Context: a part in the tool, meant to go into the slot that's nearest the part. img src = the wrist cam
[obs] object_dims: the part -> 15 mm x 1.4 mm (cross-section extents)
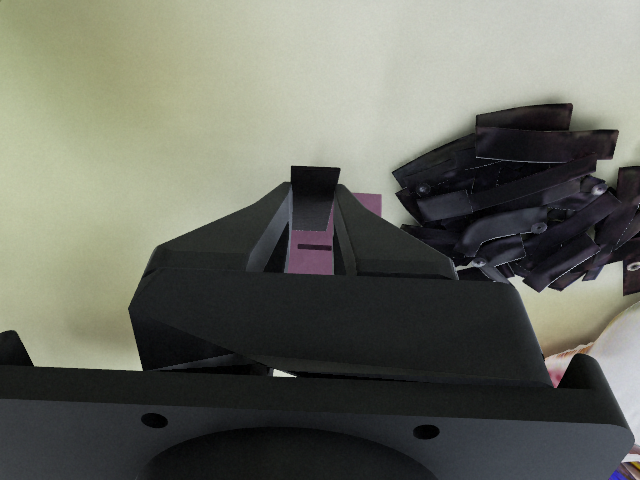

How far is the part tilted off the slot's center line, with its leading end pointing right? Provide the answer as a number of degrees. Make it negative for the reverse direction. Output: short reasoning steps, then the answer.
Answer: Leading end at [308, 229]
50 mm back along its center line: [314, 179]
If it were straight, that would be at [311, 178]
The difference has a component of 2.6 px right
At about 3.2 px/mm, that's 2.6 / 3.2 = 0.8 mm
Its tail end leans asin(0.8 / 50) = 1° that way, so its leading end points left
Answer: -1

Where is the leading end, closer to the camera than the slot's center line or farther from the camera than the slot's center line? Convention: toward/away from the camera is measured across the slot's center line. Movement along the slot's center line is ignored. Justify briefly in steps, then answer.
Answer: Leading end at [308, 229], slot at [314, 247]
Gap along the axis ≈ 30.2 mm
Pushed straight in, it lands at [306, 250]
Its miss has a component of 3.8 px closer to the camera
Scale that way ≈ 2.08 px/mm
Offset = 3.8 / 2.08 = 1.8 mm
Answer: Closer
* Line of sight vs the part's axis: 19 degrees
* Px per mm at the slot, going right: 2.2
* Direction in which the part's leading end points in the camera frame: [-0.06, 0.30, 0.95]
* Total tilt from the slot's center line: 1 degree
